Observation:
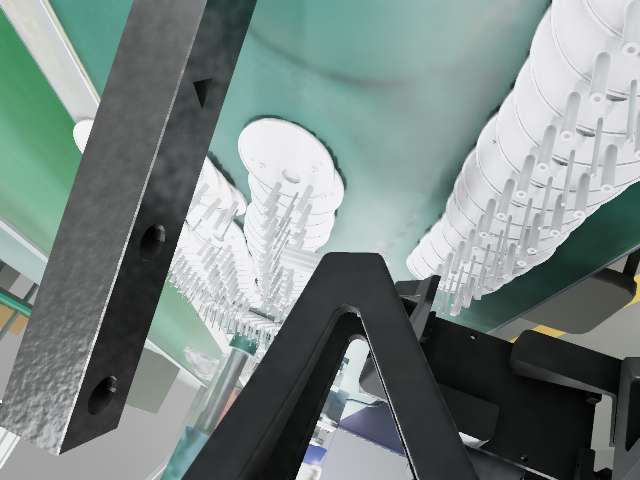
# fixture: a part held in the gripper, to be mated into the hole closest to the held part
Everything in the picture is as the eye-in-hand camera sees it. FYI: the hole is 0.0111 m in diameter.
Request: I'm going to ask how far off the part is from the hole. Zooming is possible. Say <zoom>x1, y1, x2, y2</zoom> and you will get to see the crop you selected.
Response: <zoom>70, 70, 360, 360</zoom>
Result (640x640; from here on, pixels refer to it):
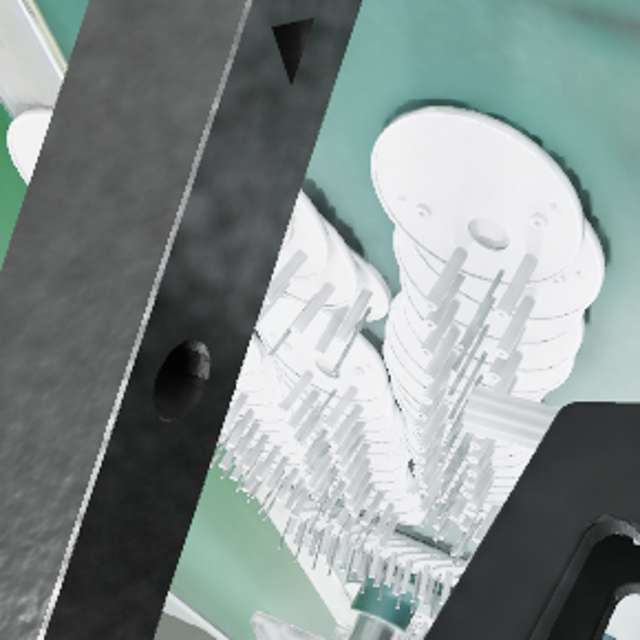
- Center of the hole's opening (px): x=182, y=380
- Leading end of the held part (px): x=472, y=408
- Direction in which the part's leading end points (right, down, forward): [-0.94, -0.24, 0.25]
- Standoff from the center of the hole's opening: 35.7 mm
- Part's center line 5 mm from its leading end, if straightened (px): x=508, y=420
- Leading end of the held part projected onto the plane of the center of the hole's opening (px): x=232, y=326
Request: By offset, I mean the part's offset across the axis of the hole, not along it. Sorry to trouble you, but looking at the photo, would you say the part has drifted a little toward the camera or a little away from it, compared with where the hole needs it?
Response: away
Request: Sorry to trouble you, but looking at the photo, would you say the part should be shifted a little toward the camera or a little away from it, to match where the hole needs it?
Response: toward
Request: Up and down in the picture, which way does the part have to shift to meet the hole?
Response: Down
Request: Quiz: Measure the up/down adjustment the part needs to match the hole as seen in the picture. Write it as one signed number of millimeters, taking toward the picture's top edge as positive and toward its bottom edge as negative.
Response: -8.8 mm
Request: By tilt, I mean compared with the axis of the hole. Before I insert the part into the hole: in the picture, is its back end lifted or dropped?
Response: Lifted
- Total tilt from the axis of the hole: 3°
